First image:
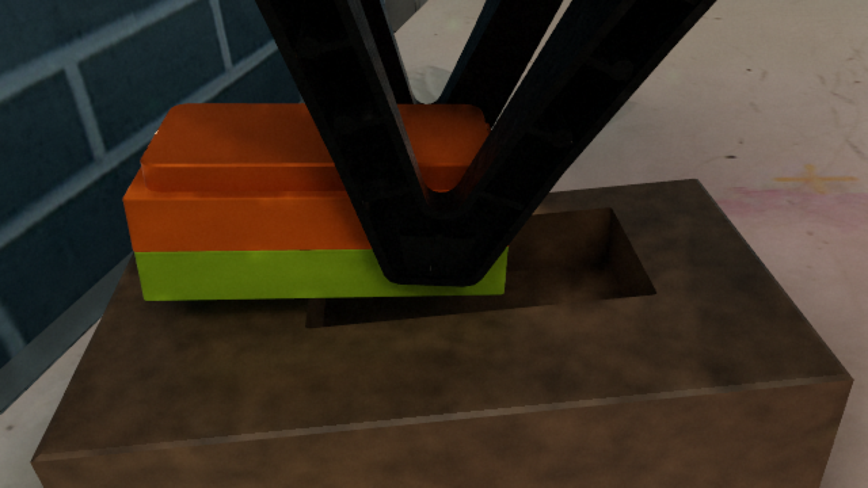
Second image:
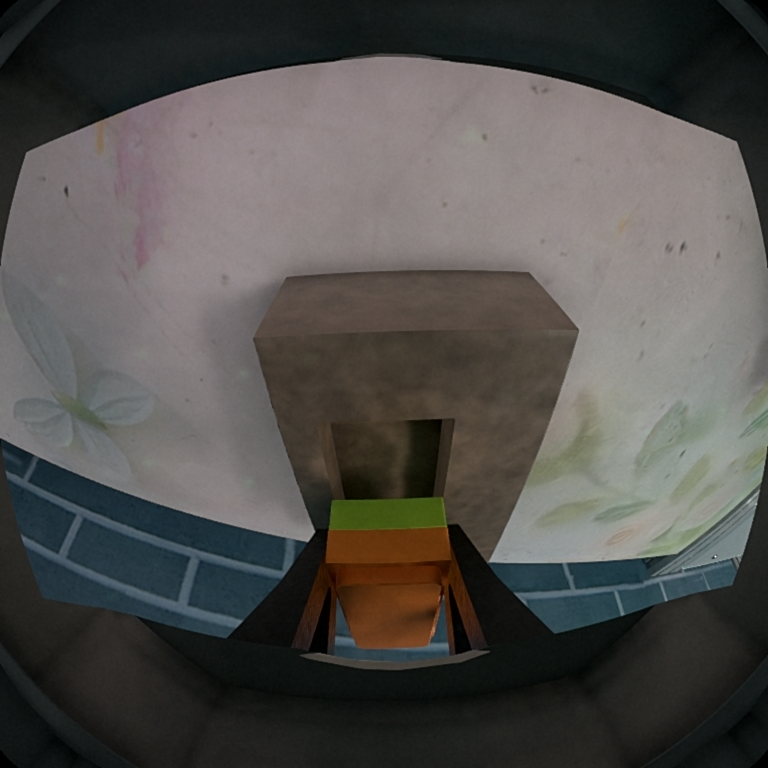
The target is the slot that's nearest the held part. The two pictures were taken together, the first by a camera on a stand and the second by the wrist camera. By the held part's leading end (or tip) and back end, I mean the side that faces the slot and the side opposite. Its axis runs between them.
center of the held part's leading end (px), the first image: (331, 250)
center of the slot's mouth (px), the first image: (472, 262)
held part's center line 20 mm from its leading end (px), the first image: (326, 156)
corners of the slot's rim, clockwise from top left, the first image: (316, 235), (611, 207), (658, 294), (304, 329)
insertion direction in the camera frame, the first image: [0.07, 0.84, 0.55]
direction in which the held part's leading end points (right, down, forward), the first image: [-0.03, 0.84, 0.54]
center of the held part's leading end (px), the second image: (390, 556)
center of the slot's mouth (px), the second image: (388, 499)
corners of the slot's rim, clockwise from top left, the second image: (315, 422), (455, 418), (434, 545), (346, 547)
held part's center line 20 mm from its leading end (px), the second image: (391, 610)
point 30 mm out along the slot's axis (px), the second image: (391, 599)
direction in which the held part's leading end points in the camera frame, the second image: [-0.01, -0.54, 0.84]
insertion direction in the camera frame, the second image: [-0.01, -0.63, 0.78]
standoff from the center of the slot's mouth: 5.7 mm
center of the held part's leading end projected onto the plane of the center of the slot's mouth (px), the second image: (389, 541)
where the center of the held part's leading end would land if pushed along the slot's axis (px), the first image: (335, 274)
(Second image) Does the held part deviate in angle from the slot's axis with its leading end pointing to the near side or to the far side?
far side
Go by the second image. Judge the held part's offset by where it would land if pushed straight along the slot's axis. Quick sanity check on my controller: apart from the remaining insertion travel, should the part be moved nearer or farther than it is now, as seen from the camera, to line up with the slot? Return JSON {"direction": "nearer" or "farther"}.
{"direction": "nearer"}
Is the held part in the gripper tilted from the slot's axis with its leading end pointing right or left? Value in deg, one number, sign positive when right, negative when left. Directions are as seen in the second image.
0
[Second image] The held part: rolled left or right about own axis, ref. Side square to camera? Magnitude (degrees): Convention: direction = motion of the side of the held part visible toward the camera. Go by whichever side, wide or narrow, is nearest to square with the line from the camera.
left, 1 degree
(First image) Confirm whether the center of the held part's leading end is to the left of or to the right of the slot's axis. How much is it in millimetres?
left, 27.0 mm
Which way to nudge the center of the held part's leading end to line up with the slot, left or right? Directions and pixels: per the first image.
right
